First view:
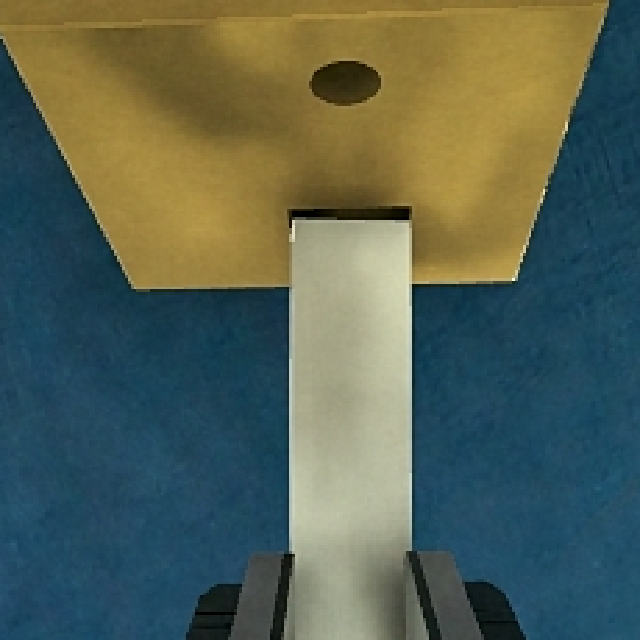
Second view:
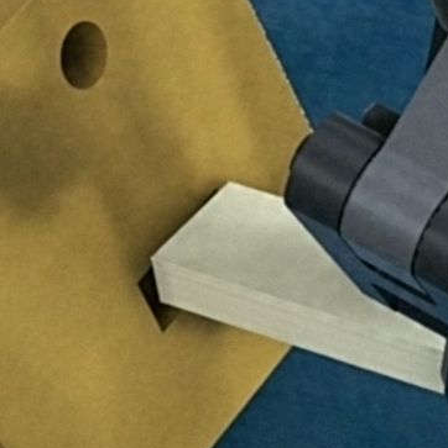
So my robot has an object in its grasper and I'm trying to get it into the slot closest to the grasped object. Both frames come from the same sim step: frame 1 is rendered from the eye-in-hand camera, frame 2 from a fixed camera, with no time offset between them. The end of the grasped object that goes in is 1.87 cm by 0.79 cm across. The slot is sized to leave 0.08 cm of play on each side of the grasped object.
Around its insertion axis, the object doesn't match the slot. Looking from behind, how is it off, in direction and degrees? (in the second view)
Clockwise by 7°
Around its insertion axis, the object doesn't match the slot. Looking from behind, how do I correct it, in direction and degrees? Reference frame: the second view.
Counter-clockwise by 7°
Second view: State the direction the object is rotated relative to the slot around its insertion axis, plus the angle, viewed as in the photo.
clockwise, 7°
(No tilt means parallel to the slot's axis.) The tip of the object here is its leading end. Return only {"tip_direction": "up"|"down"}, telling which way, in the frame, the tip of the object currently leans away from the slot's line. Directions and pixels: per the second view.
{"tip_direction": "up"}
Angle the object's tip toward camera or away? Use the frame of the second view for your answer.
away
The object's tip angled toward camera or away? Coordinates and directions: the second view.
toward
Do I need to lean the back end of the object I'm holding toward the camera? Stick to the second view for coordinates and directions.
Yes.
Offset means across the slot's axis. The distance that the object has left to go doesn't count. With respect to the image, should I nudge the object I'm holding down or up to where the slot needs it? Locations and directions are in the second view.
down
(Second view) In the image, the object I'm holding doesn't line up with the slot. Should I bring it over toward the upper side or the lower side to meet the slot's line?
lower
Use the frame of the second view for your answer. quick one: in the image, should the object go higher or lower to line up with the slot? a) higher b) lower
b
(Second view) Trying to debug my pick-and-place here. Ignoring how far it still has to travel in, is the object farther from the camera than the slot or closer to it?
Closer
